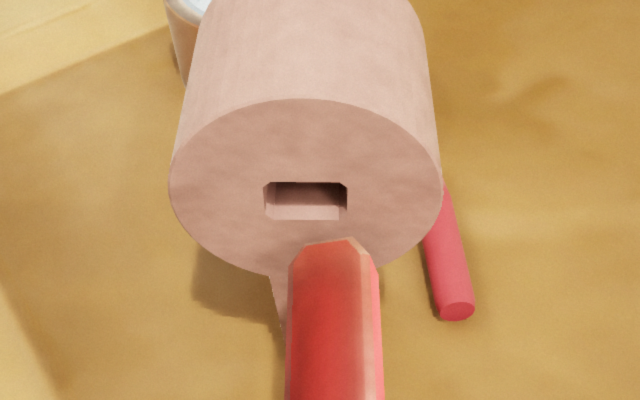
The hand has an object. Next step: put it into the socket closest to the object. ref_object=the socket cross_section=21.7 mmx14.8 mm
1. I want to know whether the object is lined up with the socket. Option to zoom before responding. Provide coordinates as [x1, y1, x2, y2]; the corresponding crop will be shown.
[200, 50, 550, 400]
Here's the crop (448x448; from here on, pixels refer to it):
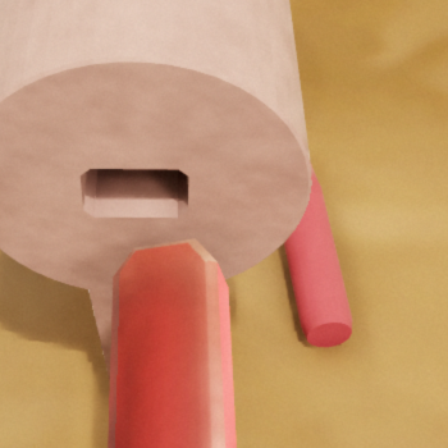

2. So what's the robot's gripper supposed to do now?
Tilt the object's rear end 6° toward the camera, pivoting on its leading end. Turn it 15° clockwise, as seen from its rear end. Move the object 8 mm left and 5 mm toward the camera. Then slide it straight in.

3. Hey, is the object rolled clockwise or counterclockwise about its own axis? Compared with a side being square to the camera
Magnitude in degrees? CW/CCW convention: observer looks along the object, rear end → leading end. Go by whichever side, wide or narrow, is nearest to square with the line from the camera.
15° counterclockwise
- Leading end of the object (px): (171, 256)
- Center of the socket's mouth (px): (135, 194)
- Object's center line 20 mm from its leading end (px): (171, 346)
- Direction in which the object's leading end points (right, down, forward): [0.01, -0.81, 0.59]
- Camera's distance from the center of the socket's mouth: 19.5 cm
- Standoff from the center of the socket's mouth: 12 mm
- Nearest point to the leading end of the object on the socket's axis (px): (133, 239)
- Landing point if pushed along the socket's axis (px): (171, 210)
